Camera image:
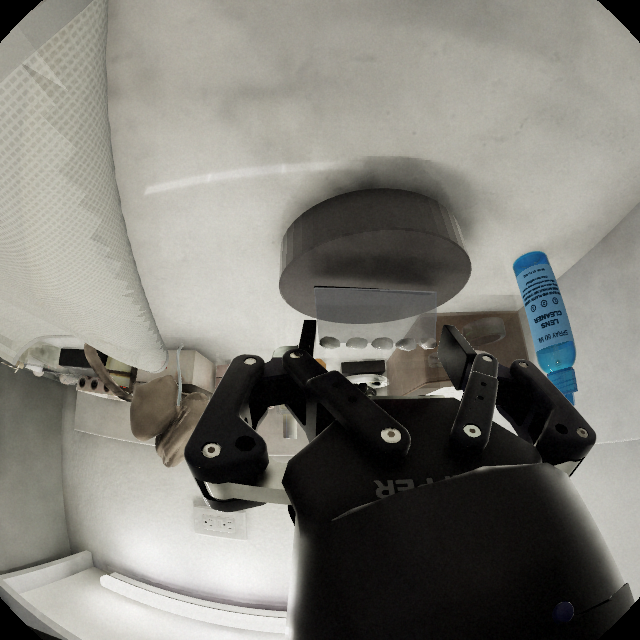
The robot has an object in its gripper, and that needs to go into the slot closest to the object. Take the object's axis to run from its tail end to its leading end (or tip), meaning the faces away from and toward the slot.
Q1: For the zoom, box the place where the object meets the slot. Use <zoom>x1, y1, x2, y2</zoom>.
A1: <zoom>270, 190, 480, 400</zoom>
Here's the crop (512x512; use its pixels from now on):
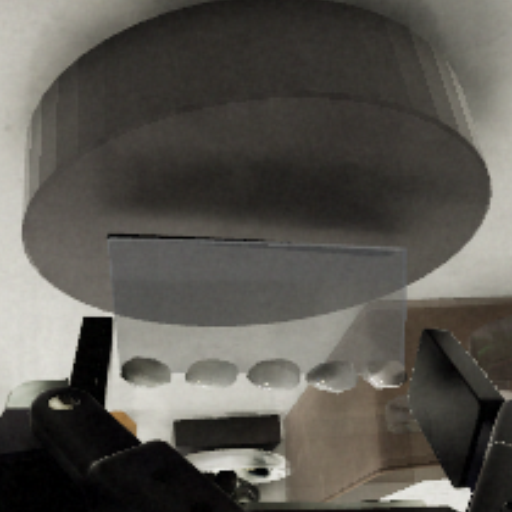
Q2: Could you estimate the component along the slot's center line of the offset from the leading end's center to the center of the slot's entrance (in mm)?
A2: 4 mm
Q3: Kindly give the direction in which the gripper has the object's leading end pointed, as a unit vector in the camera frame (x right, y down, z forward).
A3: [-0.02, -0.97, 0.23]
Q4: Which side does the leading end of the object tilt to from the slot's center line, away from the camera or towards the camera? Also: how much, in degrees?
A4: towards, 8 degrees
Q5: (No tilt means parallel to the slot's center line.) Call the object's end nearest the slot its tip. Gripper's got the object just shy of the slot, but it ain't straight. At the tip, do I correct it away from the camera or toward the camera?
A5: Away
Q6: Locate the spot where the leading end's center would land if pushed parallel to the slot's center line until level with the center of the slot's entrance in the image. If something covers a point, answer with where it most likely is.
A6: (265, 227)
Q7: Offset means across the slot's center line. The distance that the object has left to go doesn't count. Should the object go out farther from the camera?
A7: Yes
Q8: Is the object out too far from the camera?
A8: No
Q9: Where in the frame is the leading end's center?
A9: (267, 242)
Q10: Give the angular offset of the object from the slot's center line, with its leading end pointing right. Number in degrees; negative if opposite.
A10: +2
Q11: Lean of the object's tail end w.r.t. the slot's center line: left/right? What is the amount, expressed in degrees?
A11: left, 2 degrees
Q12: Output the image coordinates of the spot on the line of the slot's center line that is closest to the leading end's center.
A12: (262, 257)
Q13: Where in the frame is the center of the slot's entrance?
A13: (260, 244)
